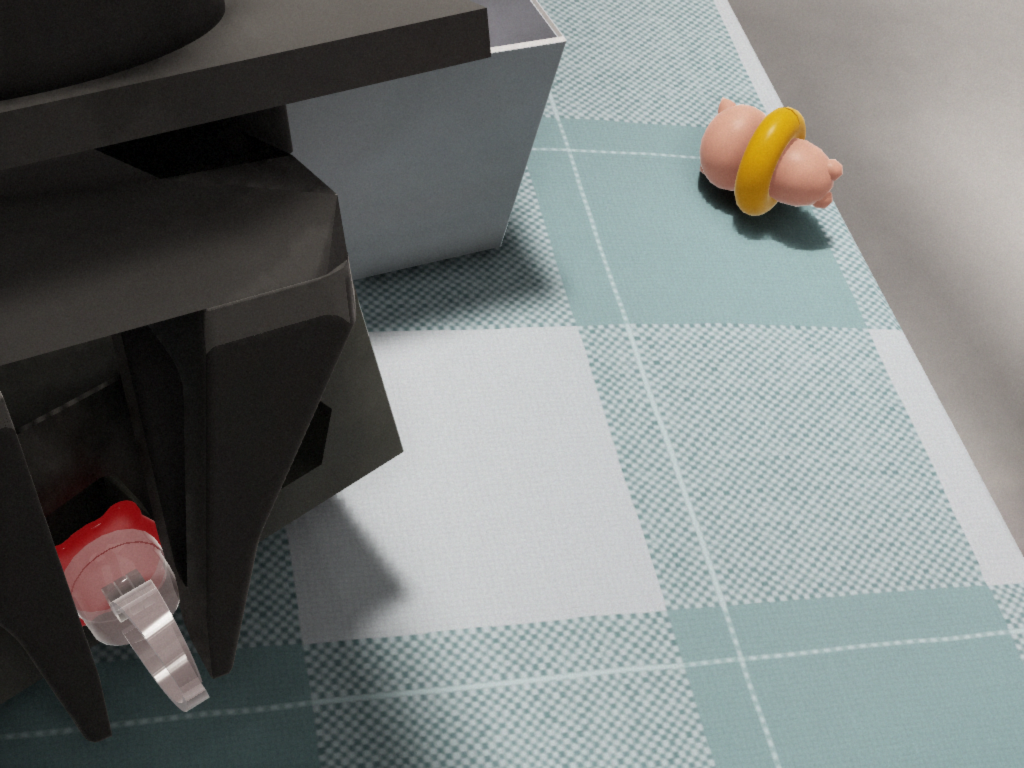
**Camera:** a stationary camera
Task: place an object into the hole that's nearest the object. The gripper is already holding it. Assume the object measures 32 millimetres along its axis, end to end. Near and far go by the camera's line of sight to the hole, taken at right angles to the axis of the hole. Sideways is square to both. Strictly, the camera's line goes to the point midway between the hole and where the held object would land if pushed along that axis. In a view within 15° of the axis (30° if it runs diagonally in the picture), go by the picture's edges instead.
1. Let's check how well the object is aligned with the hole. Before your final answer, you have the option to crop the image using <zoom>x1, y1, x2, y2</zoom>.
<zoom>0, 368, 400, 768</zoom>
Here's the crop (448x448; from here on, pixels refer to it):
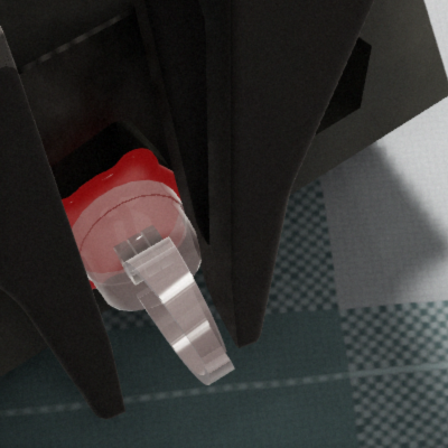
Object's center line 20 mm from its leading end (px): (175, 303)
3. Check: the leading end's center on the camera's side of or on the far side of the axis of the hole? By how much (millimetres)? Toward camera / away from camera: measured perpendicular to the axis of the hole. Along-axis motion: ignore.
0.1 mm to the camera's side
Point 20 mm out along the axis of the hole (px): (166, 262)
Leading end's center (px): (113, 213)
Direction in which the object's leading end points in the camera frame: [-0.59, -0.54, 0.59]
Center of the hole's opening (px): (105, 203)
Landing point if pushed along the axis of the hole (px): (104, 204)
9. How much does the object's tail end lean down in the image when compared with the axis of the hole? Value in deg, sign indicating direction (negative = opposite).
8
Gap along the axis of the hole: 3.3 mm
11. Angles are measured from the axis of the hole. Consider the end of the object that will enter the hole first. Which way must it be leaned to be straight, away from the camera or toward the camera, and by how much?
Away from the camera, 13°
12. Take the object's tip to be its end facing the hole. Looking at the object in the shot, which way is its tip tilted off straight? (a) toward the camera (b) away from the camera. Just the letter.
a
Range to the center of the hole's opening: 24.3 cm
